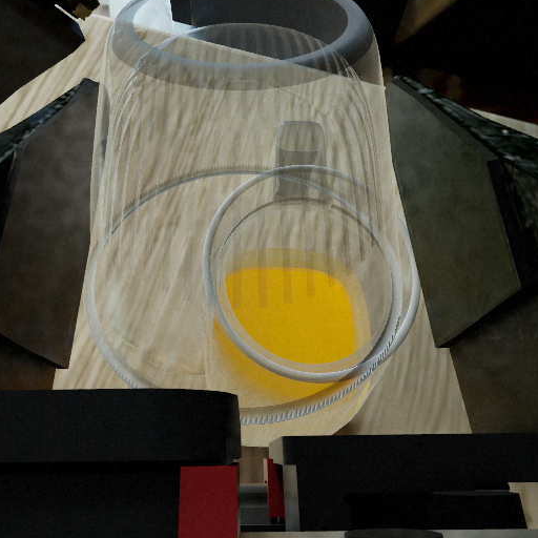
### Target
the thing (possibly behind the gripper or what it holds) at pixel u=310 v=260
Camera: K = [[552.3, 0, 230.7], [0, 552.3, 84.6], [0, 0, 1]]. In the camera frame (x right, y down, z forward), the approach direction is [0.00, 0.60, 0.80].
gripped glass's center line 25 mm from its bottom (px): (241, 201)
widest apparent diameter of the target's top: 228 px
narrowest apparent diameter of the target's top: 209 px
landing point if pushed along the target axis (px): (240, 300)

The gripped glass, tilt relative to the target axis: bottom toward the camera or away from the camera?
toward

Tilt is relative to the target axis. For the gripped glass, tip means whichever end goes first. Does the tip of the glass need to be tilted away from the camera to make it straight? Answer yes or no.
yes

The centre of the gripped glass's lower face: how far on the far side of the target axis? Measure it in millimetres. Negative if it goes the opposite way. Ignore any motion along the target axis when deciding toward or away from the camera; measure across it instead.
-19.2

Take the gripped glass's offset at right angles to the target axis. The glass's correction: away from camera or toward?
Away from the camera.
